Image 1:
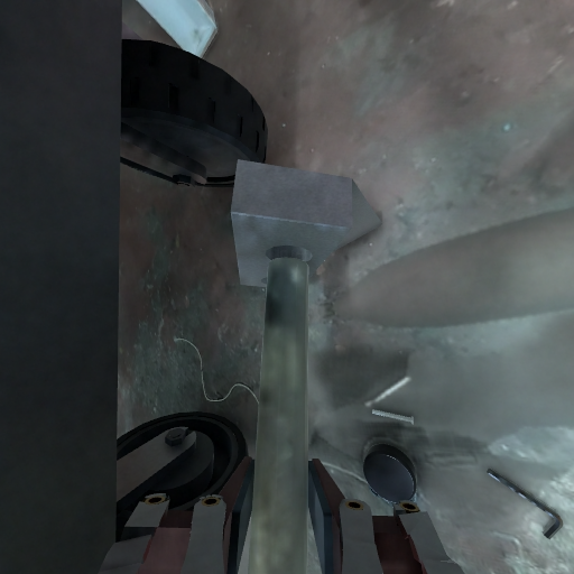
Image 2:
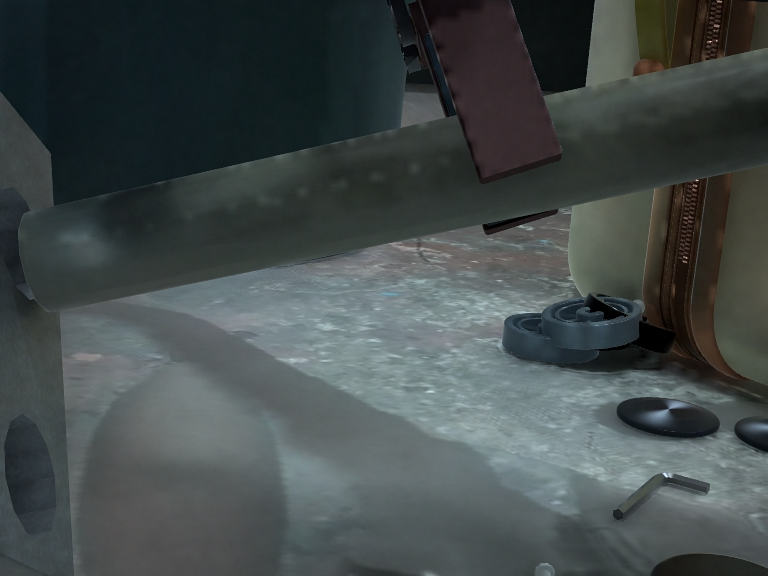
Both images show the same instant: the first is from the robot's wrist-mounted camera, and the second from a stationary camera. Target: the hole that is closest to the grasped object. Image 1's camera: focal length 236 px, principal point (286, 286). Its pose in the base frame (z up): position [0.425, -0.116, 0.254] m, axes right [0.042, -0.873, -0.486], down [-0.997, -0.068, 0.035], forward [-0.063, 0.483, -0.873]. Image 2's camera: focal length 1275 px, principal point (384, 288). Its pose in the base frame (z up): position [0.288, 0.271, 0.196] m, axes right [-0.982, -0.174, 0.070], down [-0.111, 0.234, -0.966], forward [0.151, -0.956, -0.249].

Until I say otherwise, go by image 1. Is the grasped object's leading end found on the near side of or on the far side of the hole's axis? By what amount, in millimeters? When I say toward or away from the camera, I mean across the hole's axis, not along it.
Far side, 6.5 mm
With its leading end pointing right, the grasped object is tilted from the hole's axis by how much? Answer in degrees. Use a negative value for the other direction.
0
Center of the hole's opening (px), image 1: (288, 255)
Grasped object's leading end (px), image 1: (288, 263)
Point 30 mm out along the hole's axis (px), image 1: (286, 300)
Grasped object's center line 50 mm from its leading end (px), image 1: (283, 338)
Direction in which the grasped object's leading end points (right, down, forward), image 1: [0.06, -0.96, 0.26]
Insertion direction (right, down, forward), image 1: [0.06, -0.96, 0.26]
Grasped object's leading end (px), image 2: (36, 262)
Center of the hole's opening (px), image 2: (21, 242)
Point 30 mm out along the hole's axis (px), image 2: (129, 219)
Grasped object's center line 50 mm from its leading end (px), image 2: (217, 223)
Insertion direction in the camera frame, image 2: [-0.98, 0.21, 0.08]
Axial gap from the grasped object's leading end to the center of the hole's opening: 3.5 mm
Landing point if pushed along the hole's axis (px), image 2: (23, 265)
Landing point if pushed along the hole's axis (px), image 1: (288, 259)
